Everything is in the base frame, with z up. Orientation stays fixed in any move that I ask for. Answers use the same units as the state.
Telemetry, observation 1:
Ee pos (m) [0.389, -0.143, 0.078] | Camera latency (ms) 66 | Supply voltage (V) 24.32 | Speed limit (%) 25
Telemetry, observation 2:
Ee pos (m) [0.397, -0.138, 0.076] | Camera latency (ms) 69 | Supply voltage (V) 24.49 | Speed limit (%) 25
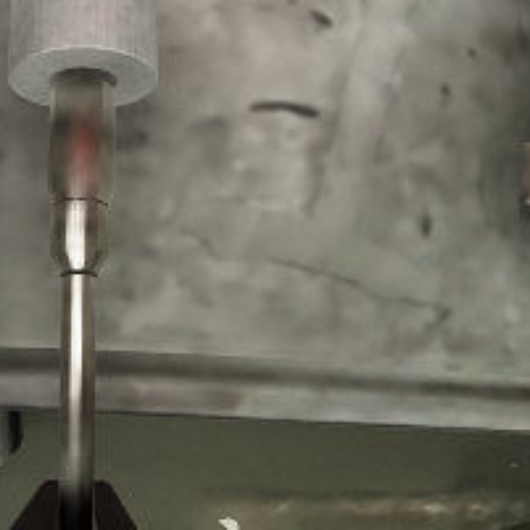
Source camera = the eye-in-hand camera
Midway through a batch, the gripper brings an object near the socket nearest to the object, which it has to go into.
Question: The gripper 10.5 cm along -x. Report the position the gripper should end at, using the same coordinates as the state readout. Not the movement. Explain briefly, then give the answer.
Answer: Now at [0.397, -0.138, 0.076]
Move by [-0.105, 0.000, 0.000]
x: 0.397 - 0.105 = 0.292
y: -0.138 + 0.000 = -0.138
z: 0.076 + 0.000 = 0.076
Final answer: [0.292, -0.138, 0.076]
